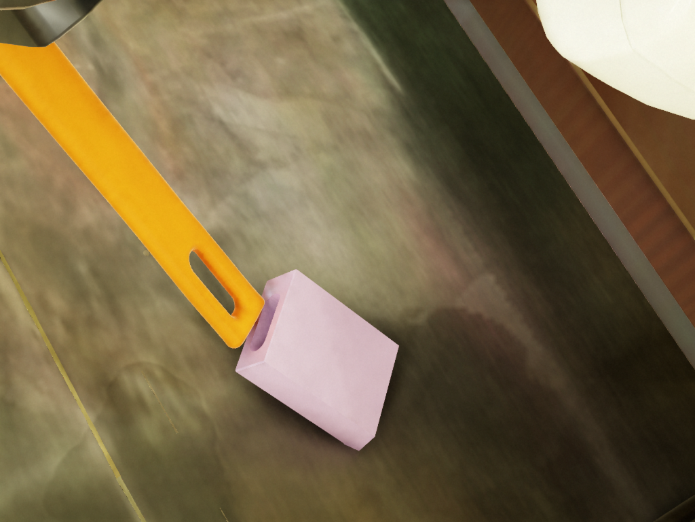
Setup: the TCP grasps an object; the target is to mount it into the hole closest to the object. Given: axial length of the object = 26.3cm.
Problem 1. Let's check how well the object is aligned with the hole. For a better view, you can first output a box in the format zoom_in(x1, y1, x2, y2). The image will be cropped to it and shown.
zoom_in(40, 190, 310, 460)
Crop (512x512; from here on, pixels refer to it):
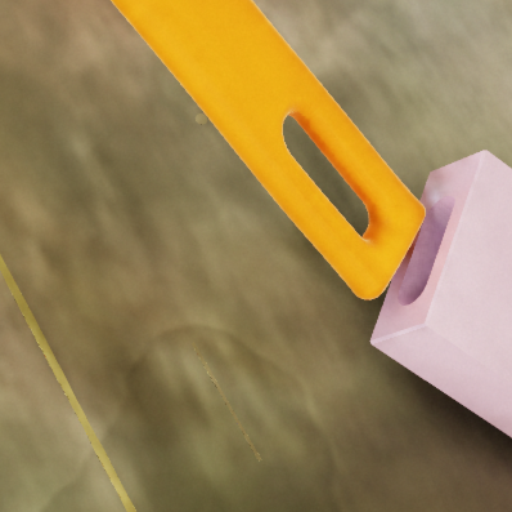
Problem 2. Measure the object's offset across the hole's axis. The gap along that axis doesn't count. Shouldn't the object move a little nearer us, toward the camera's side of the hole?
Yes
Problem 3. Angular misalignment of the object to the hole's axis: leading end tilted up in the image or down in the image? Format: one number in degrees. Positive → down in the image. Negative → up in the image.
14
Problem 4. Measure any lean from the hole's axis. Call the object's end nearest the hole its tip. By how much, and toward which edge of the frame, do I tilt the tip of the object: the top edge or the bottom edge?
14° toward the top edge
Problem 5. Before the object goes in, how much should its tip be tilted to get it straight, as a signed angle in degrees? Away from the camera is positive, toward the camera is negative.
-3°
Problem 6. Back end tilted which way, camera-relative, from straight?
Toward the camera.
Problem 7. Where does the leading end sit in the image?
(398, 259)
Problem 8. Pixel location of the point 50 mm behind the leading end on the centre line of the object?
(220, 42)
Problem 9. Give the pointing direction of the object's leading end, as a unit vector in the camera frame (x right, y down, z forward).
[0.51, 0.71, 0.48]
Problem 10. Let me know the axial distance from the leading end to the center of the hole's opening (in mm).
2.7 mm
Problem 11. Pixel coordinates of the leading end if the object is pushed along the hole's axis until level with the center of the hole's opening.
(409, 267)
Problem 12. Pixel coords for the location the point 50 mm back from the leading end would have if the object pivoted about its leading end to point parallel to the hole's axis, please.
(162, 95)
